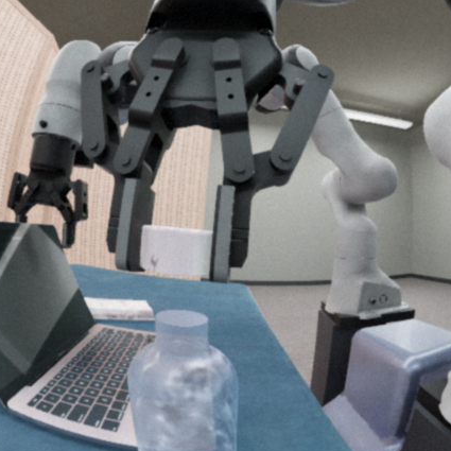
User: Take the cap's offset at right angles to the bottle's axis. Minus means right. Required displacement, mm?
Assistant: -3 mm

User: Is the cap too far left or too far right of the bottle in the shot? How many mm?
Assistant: Left, 3 mm

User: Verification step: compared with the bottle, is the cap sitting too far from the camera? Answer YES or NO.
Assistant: NO

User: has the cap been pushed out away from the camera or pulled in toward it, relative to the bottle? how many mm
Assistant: pulled in toward the camera, 15 mm
